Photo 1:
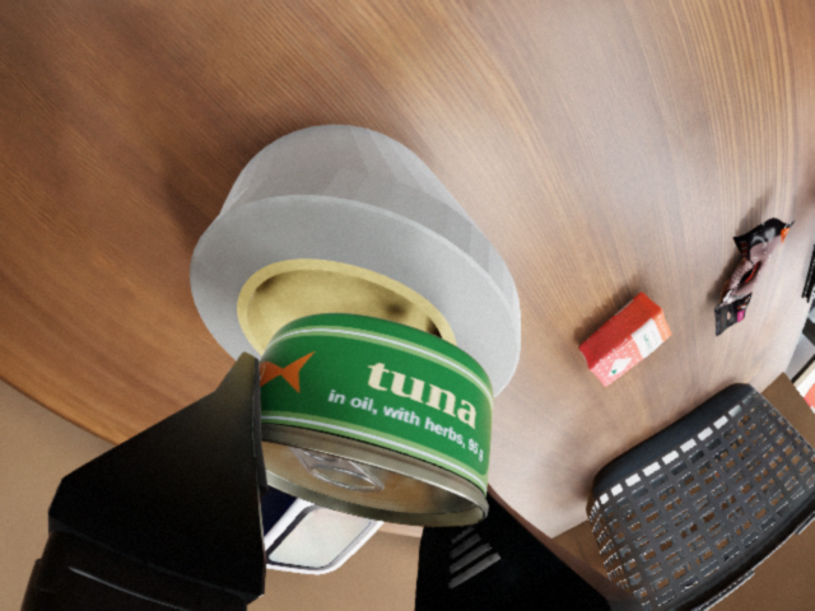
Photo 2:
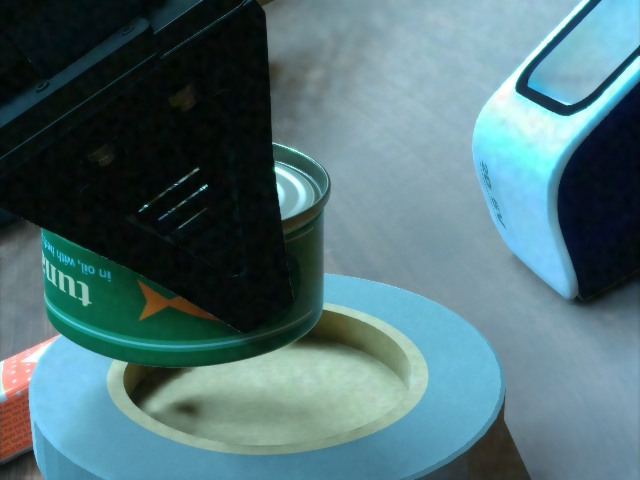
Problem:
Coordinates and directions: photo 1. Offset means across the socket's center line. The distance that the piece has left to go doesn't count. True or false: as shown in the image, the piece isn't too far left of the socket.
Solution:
True
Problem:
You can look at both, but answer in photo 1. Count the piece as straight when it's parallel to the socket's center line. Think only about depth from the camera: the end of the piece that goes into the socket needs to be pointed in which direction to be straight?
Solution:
Away from the camera
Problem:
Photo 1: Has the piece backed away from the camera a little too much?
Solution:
No
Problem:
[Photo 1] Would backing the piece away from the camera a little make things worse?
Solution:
No
